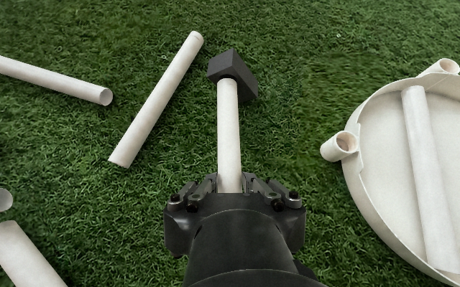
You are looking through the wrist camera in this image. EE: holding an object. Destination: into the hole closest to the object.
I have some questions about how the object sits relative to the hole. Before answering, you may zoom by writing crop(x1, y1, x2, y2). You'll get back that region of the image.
crop(190, 70, 290, 170)
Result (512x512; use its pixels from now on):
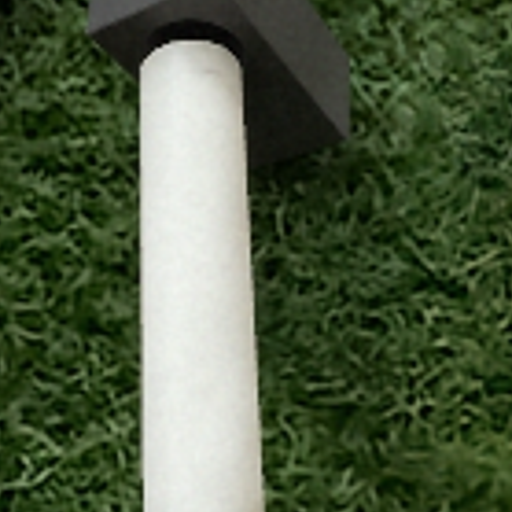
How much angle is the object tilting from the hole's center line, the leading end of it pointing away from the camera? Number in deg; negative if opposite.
0
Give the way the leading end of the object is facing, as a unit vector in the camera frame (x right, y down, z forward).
[-0.03, -0.93, 0.36]
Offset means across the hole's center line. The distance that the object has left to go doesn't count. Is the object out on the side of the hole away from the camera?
Yes
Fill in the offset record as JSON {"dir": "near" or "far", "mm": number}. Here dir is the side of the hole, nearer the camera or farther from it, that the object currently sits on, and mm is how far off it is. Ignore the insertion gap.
{"dir": "far", "mm": 2.7}
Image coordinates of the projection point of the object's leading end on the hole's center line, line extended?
[193, 67]
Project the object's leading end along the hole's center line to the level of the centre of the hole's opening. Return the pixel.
[191, 62]
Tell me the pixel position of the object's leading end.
[190, 73]
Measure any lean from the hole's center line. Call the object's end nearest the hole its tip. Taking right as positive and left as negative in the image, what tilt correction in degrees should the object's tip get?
6°
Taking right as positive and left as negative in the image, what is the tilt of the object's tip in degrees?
-6°
